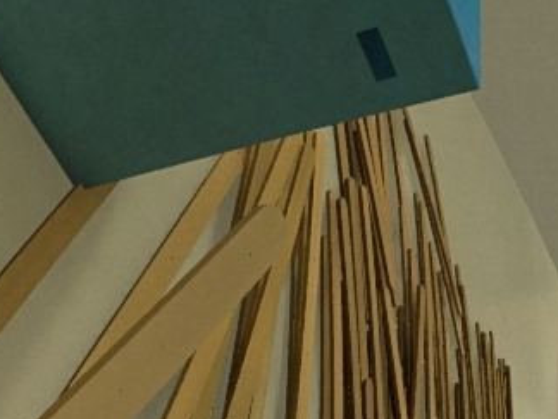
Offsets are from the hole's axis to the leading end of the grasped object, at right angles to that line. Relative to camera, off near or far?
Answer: Far

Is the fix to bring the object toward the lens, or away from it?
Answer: Toward the lens, 8 mm.

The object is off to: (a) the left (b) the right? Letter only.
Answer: a

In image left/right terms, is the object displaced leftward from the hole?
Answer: Yes

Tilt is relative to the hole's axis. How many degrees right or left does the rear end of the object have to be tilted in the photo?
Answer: 14° right.

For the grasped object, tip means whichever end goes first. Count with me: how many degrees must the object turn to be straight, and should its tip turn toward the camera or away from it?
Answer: 3 degrees, toward the camera.

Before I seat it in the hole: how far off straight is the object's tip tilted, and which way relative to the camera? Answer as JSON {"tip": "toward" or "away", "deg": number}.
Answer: {"tip": "away", "deg": 3}

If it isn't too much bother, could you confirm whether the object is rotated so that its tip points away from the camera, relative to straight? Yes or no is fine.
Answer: Yes
